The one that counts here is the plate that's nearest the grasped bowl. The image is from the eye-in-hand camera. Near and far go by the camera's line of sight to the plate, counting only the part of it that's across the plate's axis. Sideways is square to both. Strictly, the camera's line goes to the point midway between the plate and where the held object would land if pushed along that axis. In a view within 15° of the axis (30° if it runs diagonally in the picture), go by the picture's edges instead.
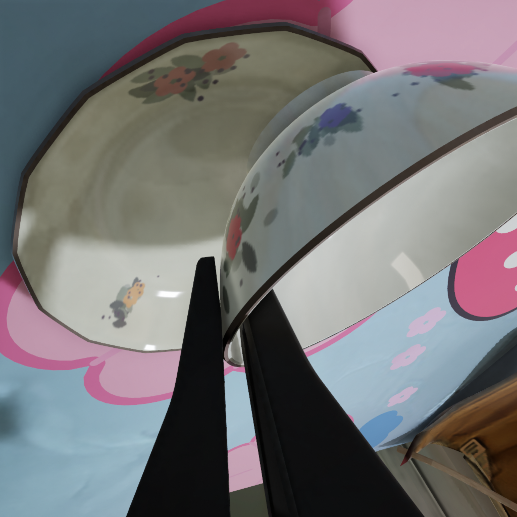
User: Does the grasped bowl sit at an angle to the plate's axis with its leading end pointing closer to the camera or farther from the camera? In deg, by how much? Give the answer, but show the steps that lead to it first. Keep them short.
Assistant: Leading end at [317, 138]
30 mm back along its center line: [387, 233]
If it were straight, that would be at [383, 215]
The difference has a component of 22.3 px farther from the camera
At about 2.56 px/mm, that's 22.3 / 2.56 = 8.7 mm
Its back end leans asin(8.7 / 30) = 17° that way, so its leading end points closer to the camera
So: closer, 17°
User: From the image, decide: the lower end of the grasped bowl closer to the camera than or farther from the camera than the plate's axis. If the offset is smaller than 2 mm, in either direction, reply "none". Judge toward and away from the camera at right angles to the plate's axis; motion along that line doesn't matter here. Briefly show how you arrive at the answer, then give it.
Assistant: Leading end at [317, 138], plate at [233, 231]
Gap along the axis ≈ 6.3 mm
Pushed straight in, it lands at [305, 125]
Its miss has a component of 45.7 px closer to the camera
Scale that way ≈ 2.6 px/mm
Offset = 45.7 / 2.6 = 17.6 mm
So: closer
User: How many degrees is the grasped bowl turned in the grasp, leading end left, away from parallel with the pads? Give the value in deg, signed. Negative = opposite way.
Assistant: 21
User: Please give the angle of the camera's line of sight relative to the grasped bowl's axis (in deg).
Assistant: 61°
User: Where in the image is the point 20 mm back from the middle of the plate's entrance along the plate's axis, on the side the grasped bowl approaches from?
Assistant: [260, 280]
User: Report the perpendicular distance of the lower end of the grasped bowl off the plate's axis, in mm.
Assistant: 36.7 mm
